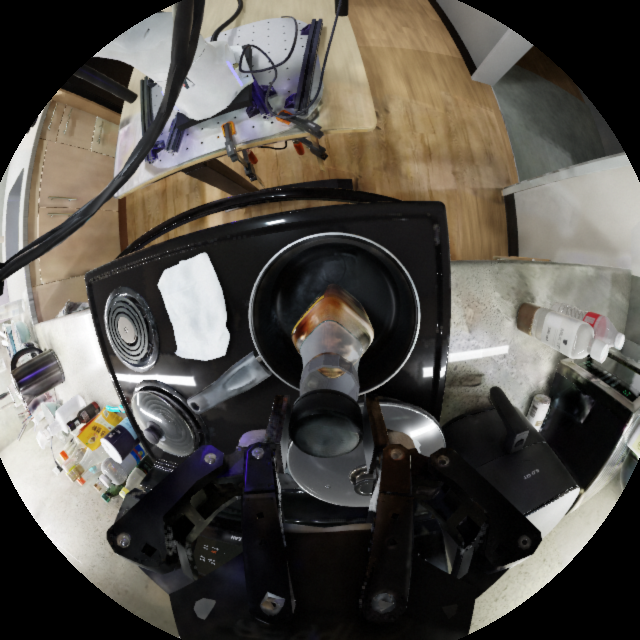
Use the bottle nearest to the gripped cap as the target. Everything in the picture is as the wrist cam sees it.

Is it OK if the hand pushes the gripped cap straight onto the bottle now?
No. Tilt the gripped cap's rear end 4° nearer to the camera, pivoting on its leading end. Shift the gripped cap 12 mm nearer to the camera. Then slide it straight on.
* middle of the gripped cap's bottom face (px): (327, 413)
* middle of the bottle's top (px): (329, 391)
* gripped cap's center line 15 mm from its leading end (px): (326, 432)
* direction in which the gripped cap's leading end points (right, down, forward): [0.05, -0.34, 0.94]
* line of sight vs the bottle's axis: 32°
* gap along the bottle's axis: 5 mm
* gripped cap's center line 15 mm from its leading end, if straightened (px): (325, 430)
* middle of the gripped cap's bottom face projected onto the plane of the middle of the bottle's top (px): (327, 409)
